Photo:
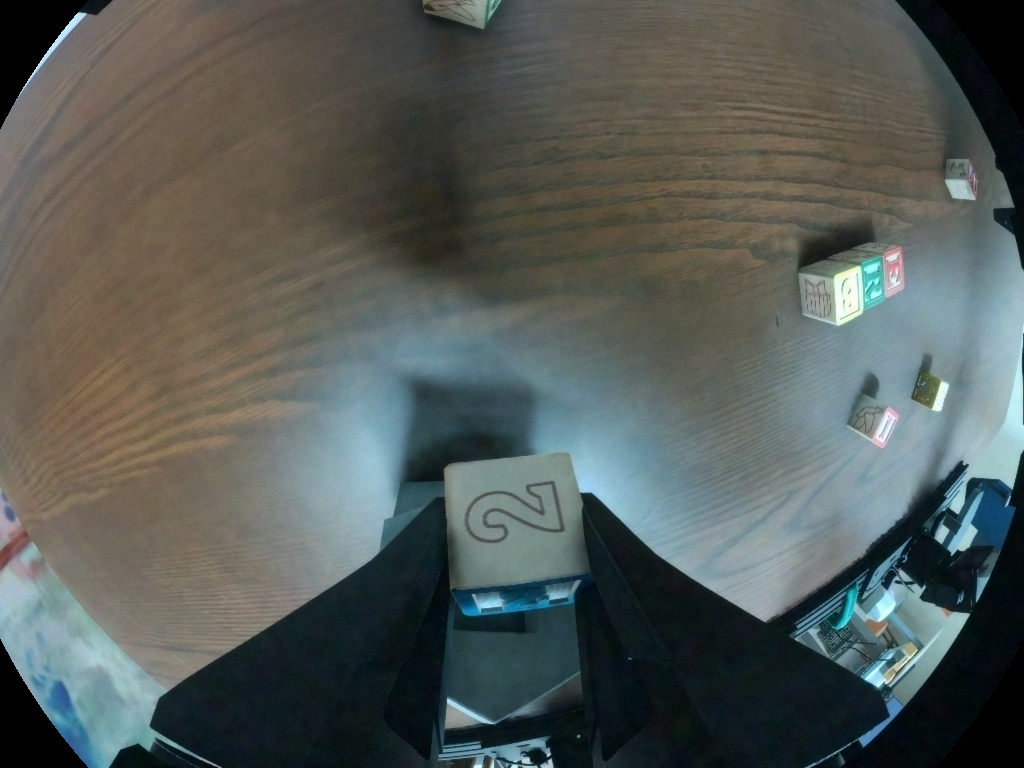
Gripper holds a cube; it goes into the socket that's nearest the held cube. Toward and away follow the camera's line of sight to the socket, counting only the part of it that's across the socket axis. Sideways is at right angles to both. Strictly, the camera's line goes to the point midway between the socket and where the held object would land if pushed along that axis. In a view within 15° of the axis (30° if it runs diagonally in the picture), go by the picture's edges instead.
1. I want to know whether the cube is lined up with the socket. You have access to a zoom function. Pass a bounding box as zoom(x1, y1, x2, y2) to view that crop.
zoom(370, 480, 610, 720)
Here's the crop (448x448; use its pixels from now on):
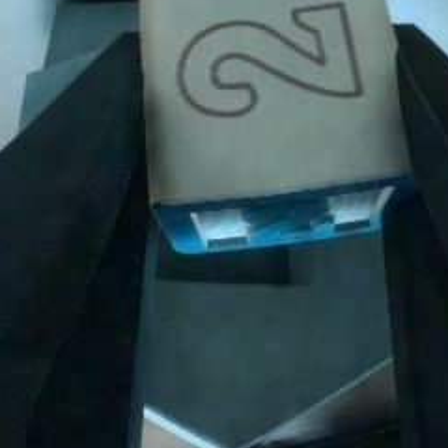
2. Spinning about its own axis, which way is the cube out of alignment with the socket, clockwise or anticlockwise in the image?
It's out anticlockwise.
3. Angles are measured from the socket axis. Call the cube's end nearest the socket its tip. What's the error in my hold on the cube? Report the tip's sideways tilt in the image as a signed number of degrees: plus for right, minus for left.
8.9°
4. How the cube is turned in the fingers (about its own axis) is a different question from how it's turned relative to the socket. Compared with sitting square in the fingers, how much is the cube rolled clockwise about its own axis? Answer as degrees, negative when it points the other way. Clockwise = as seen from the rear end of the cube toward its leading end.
-6.5
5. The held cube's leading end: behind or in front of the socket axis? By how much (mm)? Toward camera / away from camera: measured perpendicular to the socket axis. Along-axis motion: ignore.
In front, 2.5 mm
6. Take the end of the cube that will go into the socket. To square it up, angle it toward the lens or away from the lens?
Toward the lens
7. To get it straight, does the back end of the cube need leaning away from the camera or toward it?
Away from the camera
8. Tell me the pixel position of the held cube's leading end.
(271, 148)
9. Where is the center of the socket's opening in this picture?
(231, 206)
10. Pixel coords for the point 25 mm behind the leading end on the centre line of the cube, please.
(273, 82)
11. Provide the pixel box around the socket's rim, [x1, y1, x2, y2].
[145, 127, 315, 284]
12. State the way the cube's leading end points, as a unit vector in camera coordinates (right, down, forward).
[0.00, 0.69, 0.72]
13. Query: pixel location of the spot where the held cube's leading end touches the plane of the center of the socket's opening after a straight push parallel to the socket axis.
(226, 218)
